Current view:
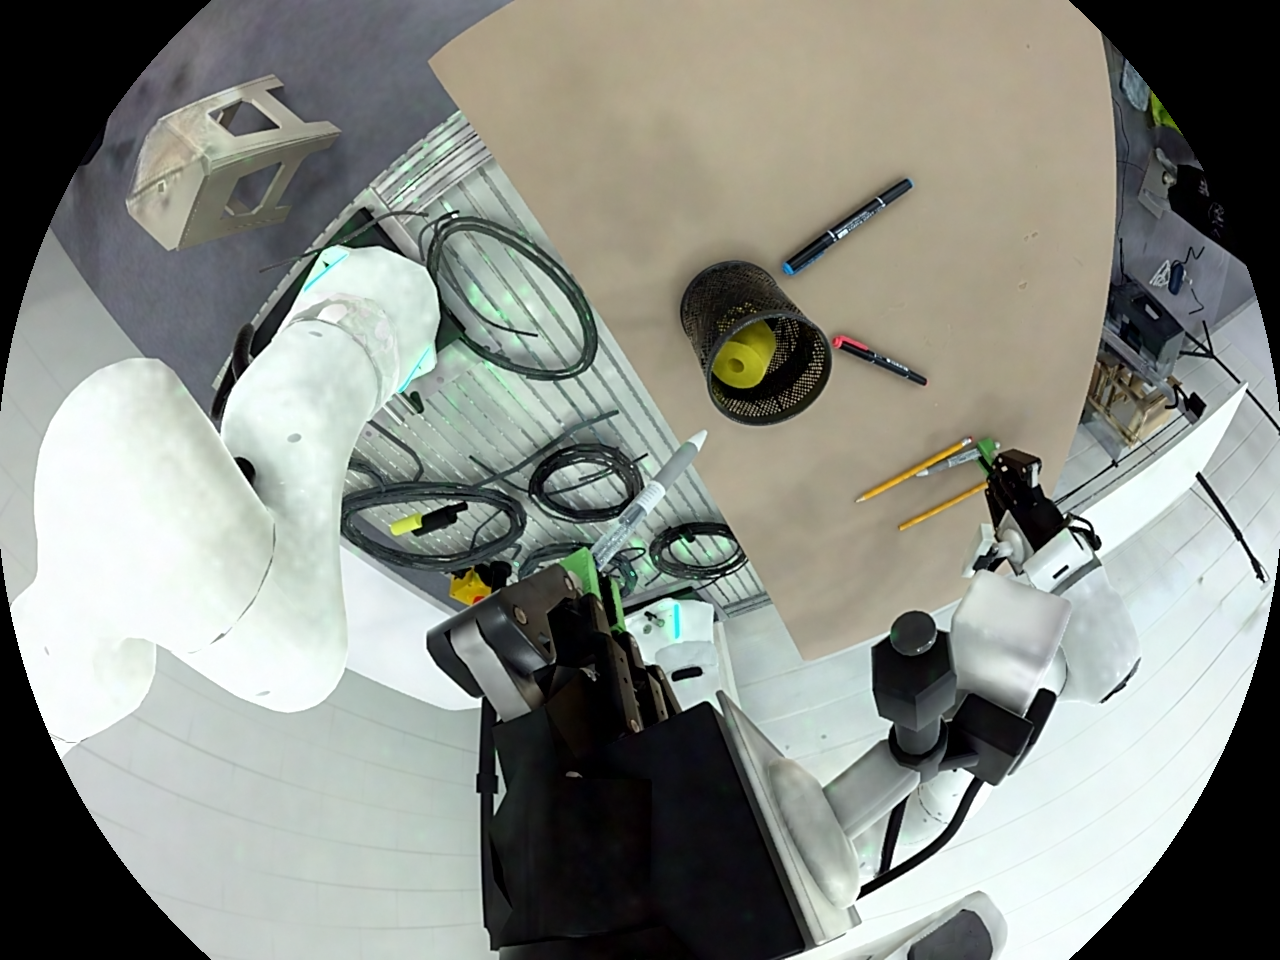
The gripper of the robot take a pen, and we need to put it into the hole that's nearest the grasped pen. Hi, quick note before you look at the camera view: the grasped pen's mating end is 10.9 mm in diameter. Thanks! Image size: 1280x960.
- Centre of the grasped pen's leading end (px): [704, 431]
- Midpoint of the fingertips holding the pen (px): [581, 576]
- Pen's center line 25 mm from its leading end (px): [682, 457]
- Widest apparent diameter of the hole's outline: 18 px
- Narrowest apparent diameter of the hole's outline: 13 px
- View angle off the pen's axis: 51°
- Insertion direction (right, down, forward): [0.46, -0.75, 0.49]
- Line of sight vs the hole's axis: 42°
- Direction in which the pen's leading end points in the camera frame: [0.59, -0.66, 0.47]
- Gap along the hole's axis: 61.2 mm
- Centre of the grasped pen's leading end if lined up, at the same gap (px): [702, 426]
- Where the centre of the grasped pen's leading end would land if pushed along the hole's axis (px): [737, 371]
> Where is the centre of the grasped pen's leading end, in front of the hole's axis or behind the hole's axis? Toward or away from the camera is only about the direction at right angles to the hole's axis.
Behind
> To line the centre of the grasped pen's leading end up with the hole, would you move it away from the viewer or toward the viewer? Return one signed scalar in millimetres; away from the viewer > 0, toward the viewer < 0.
-3.7
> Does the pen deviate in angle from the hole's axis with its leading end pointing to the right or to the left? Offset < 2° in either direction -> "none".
Right
